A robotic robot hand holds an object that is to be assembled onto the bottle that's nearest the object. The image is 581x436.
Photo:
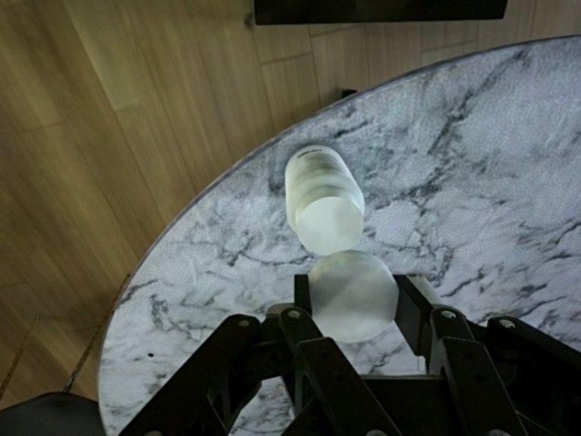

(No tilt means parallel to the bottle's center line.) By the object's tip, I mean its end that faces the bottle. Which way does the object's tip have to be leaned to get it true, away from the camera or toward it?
Toward

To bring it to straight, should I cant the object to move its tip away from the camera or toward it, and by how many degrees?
Tip toward the camera, 9°

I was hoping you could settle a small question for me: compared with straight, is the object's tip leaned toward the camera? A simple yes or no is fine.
No

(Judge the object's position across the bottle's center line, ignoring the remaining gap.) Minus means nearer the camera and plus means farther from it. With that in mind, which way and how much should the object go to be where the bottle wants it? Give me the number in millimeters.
-18.1 mm

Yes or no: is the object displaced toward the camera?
No
